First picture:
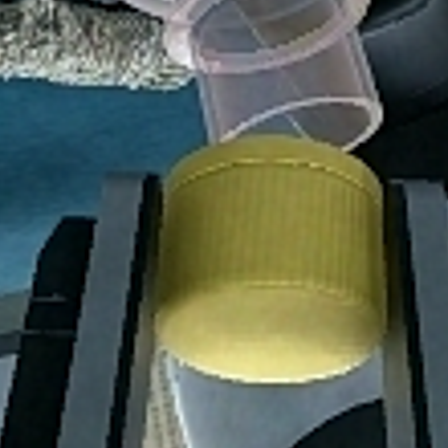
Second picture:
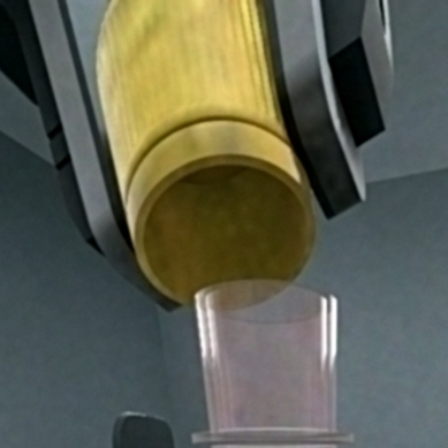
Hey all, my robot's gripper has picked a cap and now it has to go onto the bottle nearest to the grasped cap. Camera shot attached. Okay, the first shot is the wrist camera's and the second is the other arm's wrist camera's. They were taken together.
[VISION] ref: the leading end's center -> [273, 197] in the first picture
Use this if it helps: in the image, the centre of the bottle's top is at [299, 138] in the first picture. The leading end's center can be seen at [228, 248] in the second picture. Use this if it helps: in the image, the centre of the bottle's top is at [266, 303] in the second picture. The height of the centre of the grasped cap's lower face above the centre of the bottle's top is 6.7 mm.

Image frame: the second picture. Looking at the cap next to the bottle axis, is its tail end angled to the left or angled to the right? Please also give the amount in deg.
8.8° left
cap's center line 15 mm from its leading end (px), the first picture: [270, 299]
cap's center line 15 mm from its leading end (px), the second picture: [204, 130]

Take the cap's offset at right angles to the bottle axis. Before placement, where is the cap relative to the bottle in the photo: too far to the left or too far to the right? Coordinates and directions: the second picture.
It's too far to the left.

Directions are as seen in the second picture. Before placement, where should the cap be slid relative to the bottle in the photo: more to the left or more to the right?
It should be slid more to the right.
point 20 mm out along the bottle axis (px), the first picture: [337, 276]
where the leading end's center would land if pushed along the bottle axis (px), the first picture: [261, 153]

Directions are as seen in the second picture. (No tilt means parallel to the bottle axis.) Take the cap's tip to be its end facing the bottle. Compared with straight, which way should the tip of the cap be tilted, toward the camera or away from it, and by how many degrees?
Away from the camera, 17.5°
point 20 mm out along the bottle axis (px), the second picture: [257, 124]
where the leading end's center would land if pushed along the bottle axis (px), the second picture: [232, 302]
